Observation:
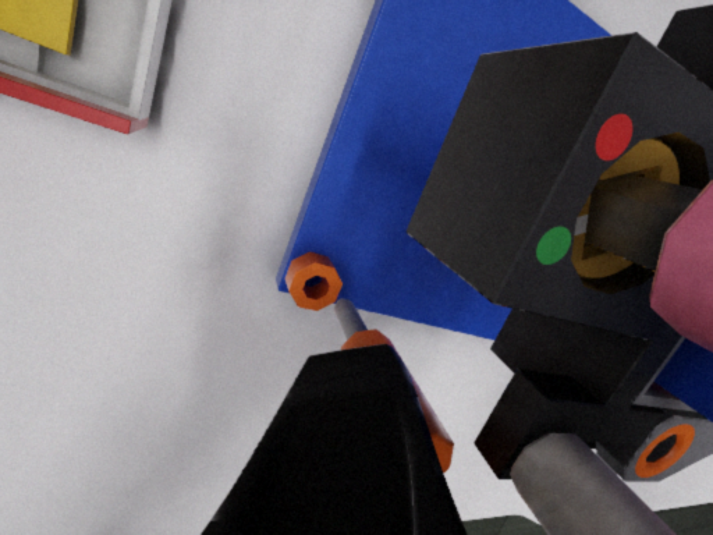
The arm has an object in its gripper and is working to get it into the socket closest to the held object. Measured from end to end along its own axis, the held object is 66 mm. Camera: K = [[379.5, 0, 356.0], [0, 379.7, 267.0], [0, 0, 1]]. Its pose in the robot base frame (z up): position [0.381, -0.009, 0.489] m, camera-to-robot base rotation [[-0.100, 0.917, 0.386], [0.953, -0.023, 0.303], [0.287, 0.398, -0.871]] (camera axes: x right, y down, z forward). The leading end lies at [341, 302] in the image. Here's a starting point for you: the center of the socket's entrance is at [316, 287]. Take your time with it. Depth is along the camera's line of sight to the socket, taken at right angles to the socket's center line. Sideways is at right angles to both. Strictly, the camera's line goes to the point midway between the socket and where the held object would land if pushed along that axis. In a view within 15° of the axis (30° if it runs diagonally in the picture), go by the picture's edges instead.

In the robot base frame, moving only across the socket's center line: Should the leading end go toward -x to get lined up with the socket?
no

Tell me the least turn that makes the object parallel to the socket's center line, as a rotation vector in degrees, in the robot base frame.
[-1, 0, 0]

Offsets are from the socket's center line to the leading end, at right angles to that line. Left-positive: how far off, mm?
-5.8 mm

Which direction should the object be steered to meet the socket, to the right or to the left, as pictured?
It should be steered to the left.

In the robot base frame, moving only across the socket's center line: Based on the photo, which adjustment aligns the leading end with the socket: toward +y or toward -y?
-y

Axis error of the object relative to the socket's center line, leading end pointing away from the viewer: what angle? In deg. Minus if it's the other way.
1

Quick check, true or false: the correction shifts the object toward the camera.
False

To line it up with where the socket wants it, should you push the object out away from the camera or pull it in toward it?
Push out

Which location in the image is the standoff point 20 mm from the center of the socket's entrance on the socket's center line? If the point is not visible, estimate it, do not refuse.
[327, 313]

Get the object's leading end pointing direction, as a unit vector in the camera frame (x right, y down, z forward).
[-0.27, -0.39, 0.88]

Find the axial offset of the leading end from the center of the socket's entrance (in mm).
21.6

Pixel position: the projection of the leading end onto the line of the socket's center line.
[328, 315]

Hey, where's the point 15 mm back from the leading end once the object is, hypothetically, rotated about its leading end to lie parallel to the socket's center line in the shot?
[353, 326]

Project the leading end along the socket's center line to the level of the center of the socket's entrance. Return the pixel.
[327, 276]

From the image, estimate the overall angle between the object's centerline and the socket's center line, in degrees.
1
